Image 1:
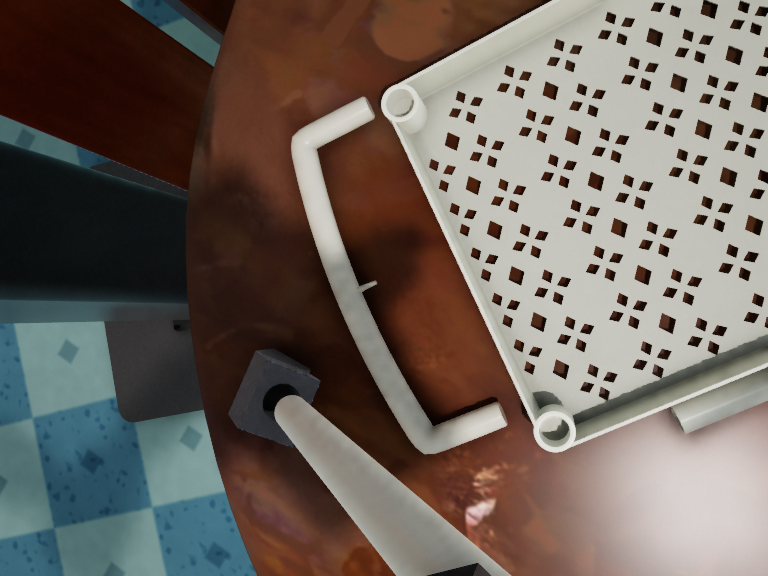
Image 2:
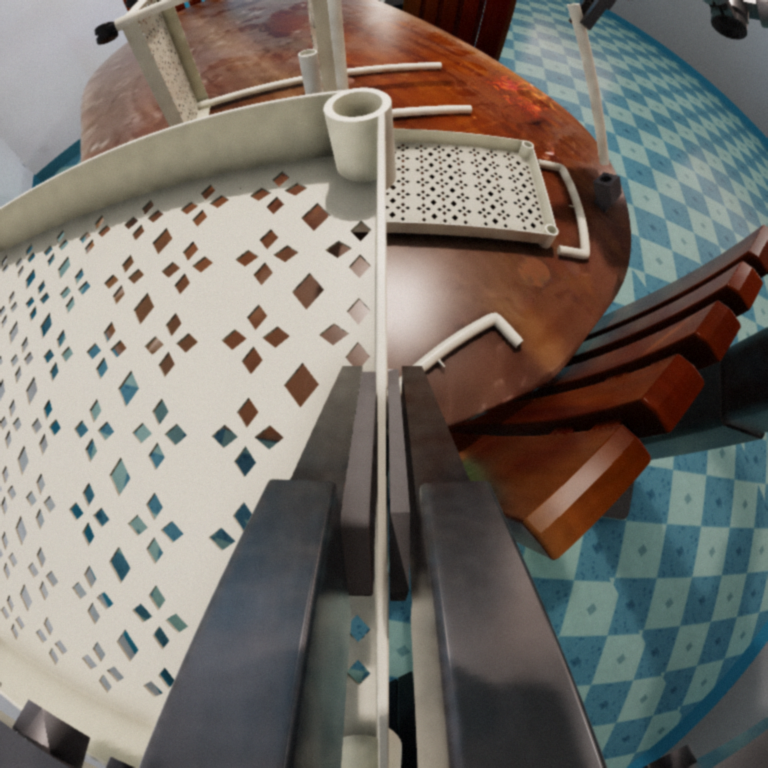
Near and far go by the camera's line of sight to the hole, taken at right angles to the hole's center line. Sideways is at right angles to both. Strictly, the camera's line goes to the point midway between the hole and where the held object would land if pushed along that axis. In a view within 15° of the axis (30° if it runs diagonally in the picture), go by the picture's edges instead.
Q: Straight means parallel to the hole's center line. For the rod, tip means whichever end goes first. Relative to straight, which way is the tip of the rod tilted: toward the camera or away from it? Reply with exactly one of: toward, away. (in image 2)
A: away
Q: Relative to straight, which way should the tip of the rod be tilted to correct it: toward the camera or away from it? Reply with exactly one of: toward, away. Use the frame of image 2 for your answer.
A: toward
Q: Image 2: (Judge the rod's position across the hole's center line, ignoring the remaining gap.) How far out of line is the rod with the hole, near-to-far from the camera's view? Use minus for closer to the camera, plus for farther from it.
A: -2.7 mm
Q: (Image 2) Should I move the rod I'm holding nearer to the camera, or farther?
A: I should move it farther.
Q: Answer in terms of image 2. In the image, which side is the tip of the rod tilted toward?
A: Left
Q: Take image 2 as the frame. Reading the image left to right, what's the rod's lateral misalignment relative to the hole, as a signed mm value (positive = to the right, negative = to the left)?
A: +1.9 mm
